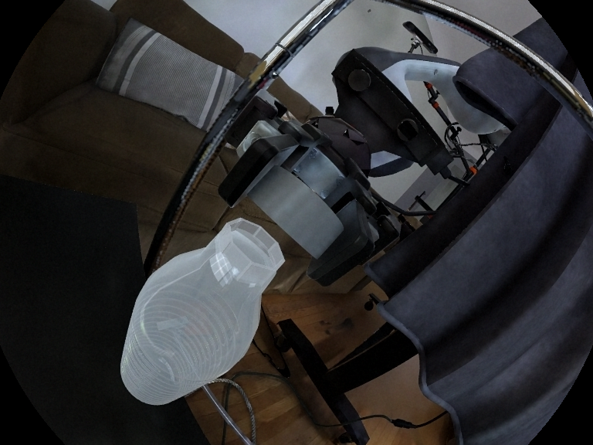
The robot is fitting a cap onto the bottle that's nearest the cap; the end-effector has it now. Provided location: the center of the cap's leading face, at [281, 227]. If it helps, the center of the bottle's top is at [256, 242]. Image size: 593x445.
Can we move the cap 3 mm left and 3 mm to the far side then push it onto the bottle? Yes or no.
No. Swing the cap's upper end 22 degrees to the near side, pivoting on its lower end. Then make that move, and guide it straight on.
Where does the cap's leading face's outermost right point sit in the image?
[316, 258]
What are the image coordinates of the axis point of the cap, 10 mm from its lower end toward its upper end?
[303, 203]
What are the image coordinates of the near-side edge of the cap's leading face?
[282, 229]
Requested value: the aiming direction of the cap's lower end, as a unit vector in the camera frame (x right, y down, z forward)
[-0.68, 0.73, -0.04]
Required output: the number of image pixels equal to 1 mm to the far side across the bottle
1.4
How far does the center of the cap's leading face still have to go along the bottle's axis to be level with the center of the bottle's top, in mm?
12 mm
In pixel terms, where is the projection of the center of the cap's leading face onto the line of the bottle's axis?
[277, 218]
